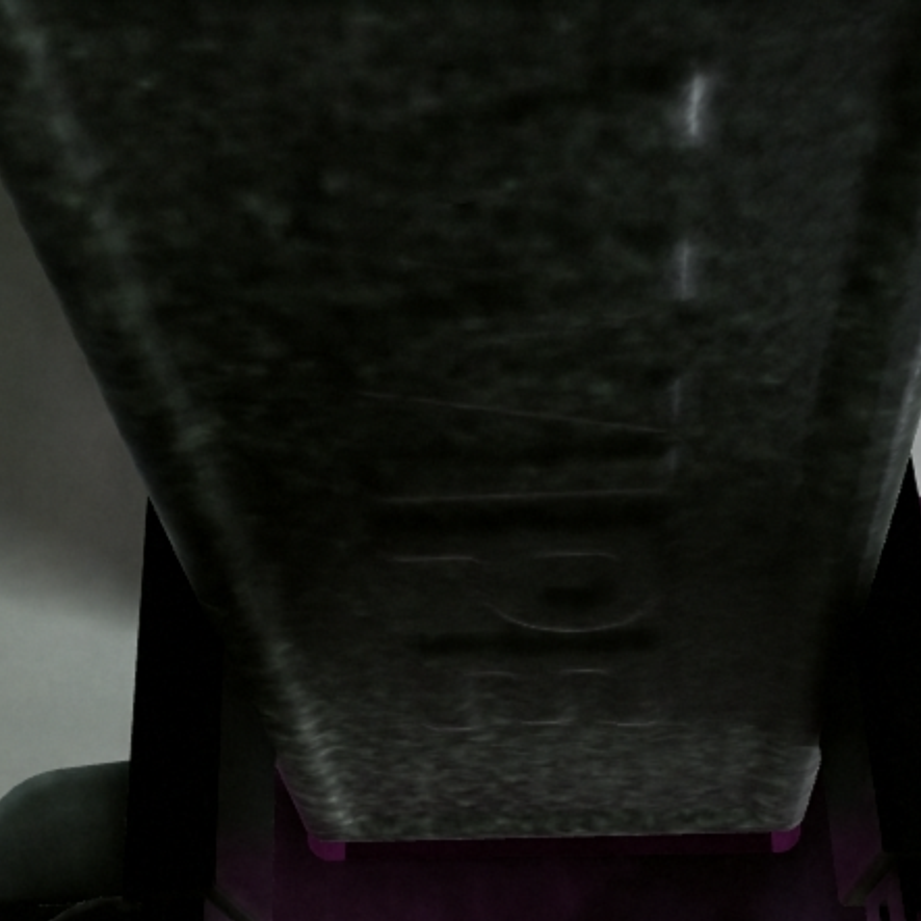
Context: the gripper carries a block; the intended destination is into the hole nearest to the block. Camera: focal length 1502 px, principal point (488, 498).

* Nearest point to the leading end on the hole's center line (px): (548, 698)
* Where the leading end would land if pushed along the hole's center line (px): (550, 707)
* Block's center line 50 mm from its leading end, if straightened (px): (530, 470)
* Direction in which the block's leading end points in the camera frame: [0.07, 0.54, 0.84]
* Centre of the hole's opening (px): (549, 706)
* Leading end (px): (550, 700)
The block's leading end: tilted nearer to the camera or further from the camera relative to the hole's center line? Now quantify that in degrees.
Nearer, 5.0°
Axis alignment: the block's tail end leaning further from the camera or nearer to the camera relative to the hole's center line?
Further
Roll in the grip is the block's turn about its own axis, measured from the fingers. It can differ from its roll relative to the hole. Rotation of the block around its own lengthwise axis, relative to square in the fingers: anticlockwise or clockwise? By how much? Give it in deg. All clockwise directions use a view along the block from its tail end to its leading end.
Clockwise, 1.5°
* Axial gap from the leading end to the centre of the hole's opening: 2.3 mm
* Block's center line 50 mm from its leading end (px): (528, 422)
